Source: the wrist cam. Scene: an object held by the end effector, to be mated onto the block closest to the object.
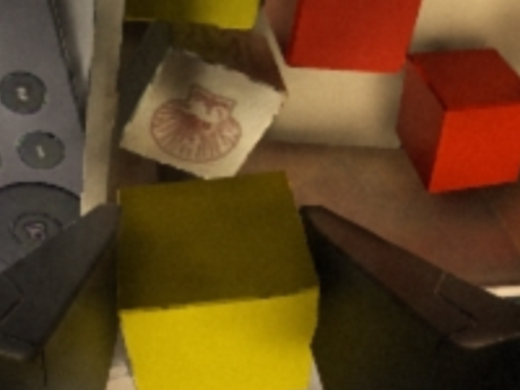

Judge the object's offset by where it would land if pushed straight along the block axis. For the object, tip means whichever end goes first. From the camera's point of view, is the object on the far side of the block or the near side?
The far side
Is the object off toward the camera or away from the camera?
away from the camera
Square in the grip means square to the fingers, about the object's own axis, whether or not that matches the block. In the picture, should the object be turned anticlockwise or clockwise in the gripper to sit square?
clockwise
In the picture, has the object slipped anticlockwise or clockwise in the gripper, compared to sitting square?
anticlockwise
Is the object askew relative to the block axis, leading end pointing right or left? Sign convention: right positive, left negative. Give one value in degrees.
-0.6
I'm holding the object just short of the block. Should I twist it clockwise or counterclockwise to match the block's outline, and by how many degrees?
Clockwise, 31.1 degrees.
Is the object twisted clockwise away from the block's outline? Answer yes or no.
No
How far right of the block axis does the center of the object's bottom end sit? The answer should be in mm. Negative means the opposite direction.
-2.3
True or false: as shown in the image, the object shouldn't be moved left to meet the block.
True
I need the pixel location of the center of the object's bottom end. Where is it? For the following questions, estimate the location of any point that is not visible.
(206, 236)
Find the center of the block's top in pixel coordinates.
(201, 121)
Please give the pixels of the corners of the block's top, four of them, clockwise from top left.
(171, 44), (291, 94), (227, 187), (114, 147)
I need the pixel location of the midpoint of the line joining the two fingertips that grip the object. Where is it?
(197, 235)
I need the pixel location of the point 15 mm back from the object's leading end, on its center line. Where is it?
(215, 299)
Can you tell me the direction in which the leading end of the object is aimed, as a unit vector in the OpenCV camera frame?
[-0.07, -0.52, 0.85]
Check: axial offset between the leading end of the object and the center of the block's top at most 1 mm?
no
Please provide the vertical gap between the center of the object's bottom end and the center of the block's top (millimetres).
33.7
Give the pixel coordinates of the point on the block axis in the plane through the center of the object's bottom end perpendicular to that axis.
(217, 227)
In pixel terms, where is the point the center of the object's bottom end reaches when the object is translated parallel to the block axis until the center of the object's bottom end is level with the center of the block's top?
(192, 130)
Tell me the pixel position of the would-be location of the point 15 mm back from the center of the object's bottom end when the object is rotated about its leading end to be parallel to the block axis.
(214, 298)
